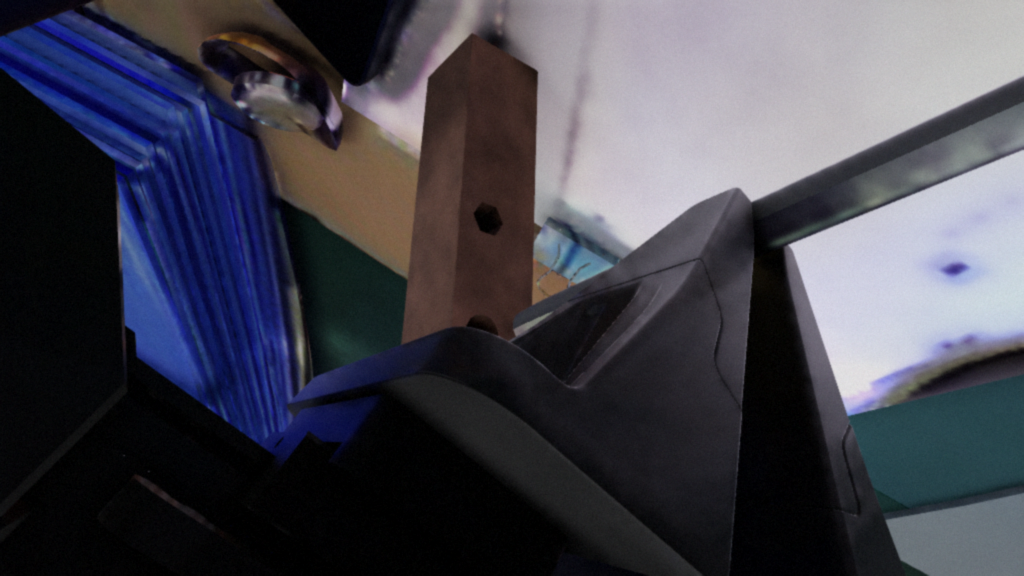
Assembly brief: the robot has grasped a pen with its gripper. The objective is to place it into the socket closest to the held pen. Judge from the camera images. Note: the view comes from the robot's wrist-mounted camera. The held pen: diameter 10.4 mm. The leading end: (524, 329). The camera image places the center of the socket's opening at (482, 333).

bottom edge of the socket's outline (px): (487, 352)
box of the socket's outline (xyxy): [466, 314, 497, 353]
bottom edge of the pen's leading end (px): (530, 346)
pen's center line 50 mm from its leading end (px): (671, 265)
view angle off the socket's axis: 37°
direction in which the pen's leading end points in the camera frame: [-0.58, 0.31, 0.75]
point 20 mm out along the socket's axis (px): (525, 320)
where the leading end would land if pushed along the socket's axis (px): (486, 340)
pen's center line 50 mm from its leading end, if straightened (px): (679, 285)

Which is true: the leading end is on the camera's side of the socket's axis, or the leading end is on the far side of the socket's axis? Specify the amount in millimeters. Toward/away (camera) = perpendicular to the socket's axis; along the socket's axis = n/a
far side, 1 mm

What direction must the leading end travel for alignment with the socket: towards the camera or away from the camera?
towards

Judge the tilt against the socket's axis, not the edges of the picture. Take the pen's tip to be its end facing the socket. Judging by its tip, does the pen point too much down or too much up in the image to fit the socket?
down

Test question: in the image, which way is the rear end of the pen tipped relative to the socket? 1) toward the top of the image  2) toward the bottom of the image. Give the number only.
1

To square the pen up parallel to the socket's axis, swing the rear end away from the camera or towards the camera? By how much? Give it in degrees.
away, 1°

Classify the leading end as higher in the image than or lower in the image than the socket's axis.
lower

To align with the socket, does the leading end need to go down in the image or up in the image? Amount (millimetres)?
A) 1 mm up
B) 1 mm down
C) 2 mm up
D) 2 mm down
C
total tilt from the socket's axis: 5°
